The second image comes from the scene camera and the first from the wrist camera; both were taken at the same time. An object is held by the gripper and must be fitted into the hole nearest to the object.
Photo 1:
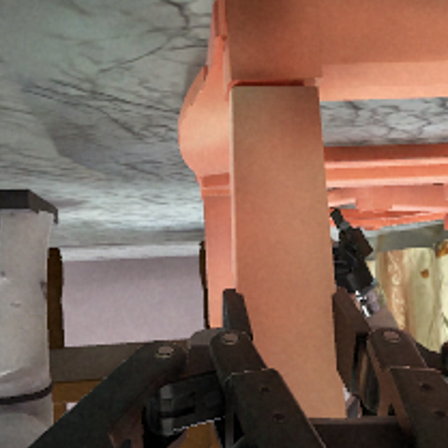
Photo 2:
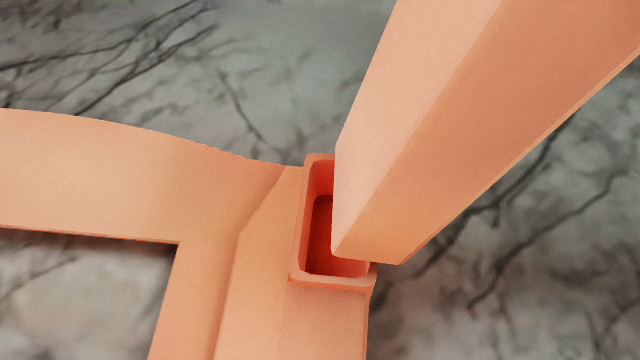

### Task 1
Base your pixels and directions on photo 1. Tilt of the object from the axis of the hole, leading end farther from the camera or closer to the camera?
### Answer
farther
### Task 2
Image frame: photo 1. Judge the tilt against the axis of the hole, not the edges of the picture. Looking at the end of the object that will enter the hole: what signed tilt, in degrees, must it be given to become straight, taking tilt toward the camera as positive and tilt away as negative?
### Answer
14°
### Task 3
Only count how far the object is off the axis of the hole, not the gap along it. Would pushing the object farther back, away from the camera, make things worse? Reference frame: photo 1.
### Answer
No
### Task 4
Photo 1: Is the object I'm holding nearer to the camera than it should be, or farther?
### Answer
It's nearer than it should be.
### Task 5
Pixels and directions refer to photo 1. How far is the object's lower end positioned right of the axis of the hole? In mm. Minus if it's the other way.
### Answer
-0.2
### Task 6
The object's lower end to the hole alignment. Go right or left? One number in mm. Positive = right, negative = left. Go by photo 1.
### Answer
0.2
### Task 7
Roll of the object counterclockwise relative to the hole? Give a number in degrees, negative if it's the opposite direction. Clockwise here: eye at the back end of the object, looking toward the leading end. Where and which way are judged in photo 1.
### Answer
3
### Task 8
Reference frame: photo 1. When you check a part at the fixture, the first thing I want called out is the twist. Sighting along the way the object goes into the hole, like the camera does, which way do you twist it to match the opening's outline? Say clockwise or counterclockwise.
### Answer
clockwise
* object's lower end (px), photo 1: (271, 101)
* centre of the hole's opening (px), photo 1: (271, 90)
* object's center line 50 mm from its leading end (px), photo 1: (277, 211)
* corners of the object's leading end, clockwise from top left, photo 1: (230, 86), (319, 86), (308, 114), (228, 115)
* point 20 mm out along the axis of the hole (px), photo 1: (274, 135)
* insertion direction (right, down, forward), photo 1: [-0.05, -1.00, 0.03]
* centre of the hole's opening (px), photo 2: (338, 214)
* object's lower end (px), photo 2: (368, 198)
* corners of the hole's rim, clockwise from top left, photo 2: (310, 157), (376, 162), (369, 280), (295, 273)
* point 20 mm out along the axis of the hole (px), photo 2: (338, 182)
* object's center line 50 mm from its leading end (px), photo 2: (452, 72)
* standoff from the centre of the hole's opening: 7.9 mm
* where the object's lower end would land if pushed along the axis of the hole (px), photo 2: (366, 210)
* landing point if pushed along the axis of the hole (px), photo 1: (270, 82)
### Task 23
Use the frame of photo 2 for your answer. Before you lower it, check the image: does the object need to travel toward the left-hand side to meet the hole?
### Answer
Yes
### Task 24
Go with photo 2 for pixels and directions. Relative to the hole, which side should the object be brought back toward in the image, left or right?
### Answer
Left
